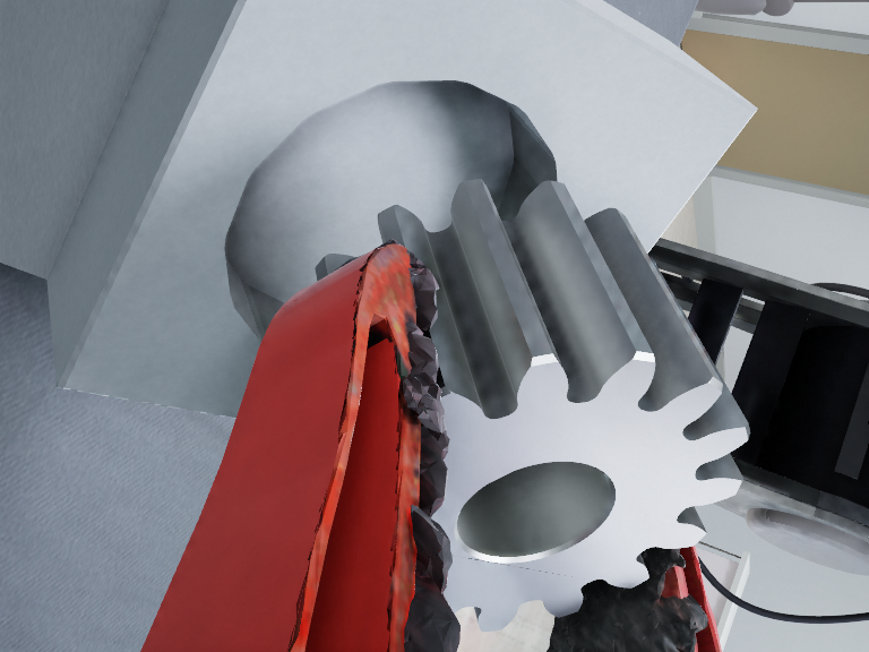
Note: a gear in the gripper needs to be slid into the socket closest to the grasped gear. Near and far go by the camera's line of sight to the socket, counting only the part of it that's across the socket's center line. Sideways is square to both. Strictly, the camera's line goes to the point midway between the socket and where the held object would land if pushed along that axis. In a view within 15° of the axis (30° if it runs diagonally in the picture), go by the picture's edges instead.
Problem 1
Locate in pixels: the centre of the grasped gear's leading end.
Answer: (474, 332)

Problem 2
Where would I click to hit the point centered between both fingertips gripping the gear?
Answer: (482, 367)

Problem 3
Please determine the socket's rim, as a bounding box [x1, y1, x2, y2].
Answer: [226, 80, 558, 374]

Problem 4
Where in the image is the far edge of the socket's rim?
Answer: (462, 346)

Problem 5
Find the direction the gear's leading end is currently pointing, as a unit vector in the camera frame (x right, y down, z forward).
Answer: [-0.20, -0.68, 0.71]

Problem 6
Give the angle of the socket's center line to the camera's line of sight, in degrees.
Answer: 40°

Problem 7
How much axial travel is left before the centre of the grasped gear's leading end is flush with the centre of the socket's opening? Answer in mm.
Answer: 20 mm

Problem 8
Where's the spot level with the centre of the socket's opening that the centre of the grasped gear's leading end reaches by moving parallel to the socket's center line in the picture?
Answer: (414, 233)

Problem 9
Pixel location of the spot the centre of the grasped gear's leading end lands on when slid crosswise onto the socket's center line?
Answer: (458, 343)

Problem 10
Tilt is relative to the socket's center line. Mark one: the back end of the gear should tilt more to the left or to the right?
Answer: right

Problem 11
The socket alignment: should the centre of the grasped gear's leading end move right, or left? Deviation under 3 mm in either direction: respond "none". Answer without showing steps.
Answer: none

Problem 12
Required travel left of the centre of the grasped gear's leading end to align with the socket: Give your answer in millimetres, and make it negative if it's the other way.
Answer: 2
